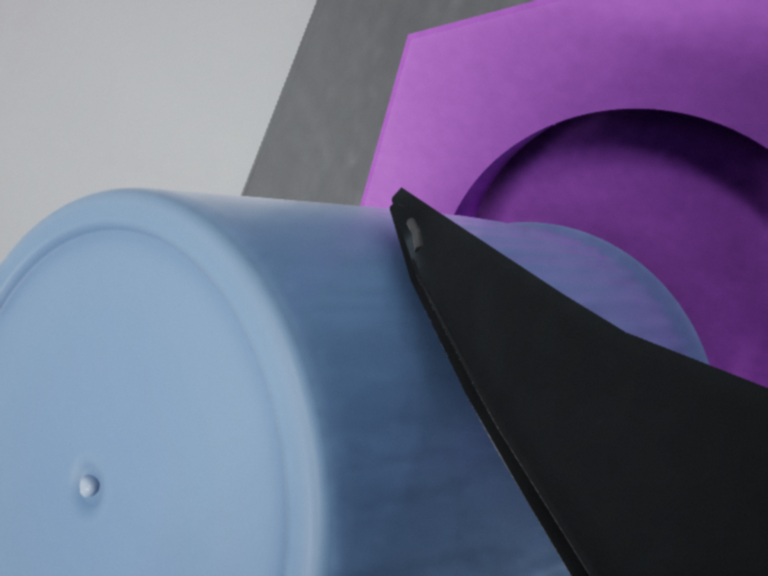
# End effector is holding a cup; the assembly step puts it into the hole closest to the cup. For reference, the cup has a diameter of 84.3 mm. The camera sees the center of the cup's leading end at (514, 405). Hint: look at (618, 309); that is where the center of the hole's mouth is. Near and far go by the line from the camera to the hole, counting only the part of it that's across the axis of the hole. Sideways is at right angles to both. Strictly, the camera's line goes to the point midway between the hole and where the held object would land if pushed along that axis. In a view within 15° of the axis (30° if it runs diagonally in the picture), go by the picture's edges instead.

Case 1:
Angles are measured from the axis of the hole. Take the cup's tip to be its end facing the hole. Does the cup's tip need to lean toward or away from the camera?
It needs to lean toward the camera.
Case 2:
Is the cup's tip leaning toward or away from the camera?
It's leaning away from the camera.
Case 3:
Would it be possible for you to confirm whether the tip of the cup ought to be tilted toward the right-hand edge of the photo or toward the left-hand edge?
It ought to be tilted toward the left-hand edge.
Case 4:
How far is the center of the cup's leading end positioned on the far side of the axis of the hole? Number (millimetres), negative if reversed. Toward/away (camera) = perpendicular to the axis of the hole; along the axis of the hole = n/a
25
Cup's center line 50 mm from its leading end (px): (401, 428)
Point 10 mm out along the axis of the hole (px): (611, 324)
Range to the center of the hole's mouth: 16.3 cm
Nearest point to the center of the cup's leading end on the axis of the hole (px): (605, 338)
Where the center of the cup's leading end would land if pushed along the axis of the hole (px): (535, 373)
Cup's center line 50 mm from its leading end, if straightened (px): (428, 542)
